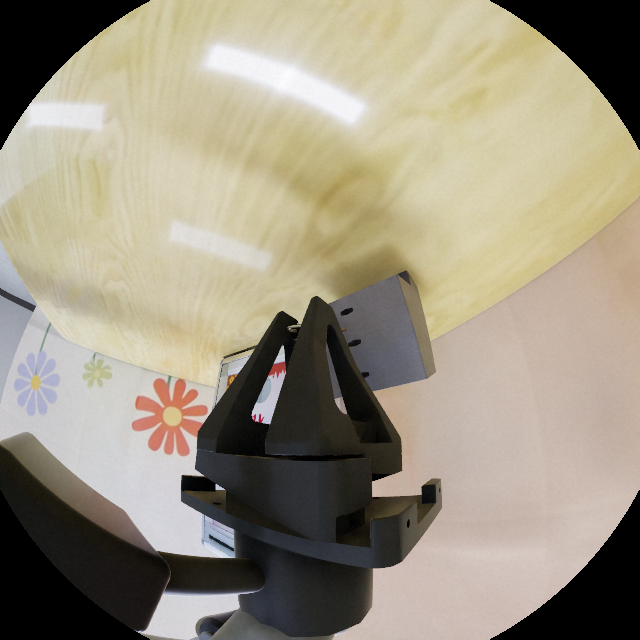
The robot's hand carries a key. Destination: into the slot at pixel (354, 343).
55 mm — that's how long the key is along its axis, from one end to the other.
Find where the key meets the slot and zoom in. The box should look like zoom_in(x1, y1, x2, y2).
zoom_in(290, 280, 390, 380)
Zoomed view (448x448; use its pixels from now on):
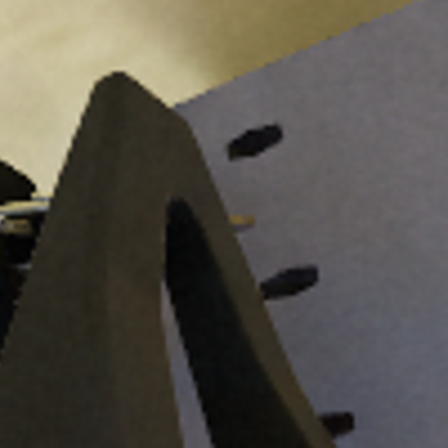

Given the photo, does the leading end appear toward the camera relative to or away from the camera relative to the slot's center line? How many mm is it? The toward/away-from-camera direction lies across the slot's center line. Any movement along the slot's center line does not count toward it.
3 mm away

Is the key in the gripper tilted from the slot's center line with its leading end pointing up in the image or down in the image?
Up

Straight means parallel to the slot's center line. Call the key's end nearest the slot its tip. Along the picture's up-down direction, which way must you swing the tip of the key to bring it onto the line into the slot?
Downward

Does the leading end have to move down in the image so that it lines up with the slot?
Yes

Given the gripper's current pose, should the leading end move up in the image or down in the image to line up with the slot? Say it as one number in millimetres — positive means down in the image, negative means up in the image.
8

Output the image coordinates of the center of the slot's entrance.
(289, 282)

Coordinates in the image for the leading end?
(250, 224)

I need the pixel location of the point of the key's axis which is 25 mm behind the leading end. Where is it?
(154, 225)

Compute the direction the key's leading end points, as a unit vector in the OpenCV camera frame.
[0.57, 0.03, 0.82]

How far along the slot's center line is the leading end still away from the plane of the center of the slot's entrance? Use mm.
8 mm

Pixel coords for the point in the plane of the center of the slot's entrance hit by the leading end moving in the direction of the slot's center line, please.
(274, 226)
